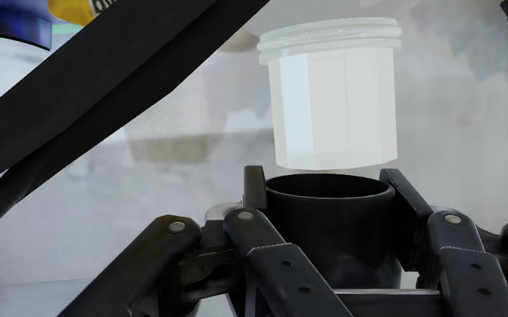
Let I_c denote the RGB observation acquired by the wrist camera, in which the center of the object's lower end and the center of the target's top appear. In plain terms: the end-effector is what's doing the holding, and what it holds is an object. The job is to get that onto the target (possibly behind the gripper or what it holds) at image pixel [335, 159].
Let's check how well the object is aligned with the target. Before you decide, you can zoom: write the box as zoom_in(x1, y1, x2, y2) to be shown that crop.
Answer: zoom_in(210, 87, 440, 317)
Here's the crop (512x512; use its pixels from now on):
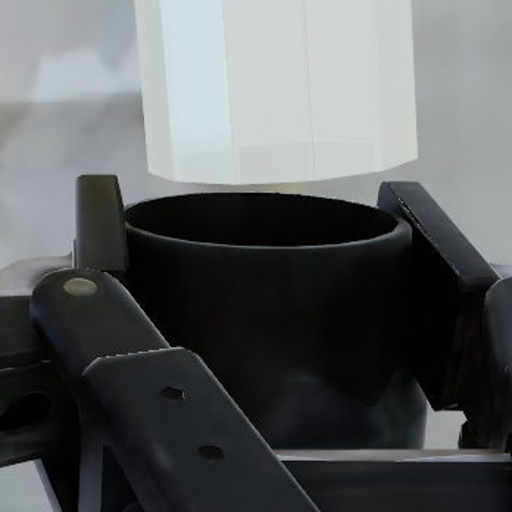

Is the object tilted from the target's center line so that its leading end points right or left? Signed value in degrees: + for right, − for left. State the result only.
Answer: 5

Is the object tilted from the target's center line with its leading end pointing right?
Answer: yes

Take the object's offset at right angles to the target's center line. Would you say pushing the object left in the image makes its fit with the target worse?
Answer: Yes

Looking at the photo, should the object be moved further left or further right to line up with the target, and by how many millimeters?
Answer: Further right, 4 mm
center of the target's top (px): [280, 160]
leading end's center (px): [257, 215]
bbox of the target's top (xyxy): [152, 140, 417, 185]
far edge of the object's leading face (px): [256, 189]
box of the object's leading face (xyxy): [109, 189, 412, 250]
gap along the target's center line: 8 mm
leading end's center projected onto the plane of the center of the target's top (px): [253, 162]
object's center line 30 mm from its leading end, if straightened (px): [269, 395]
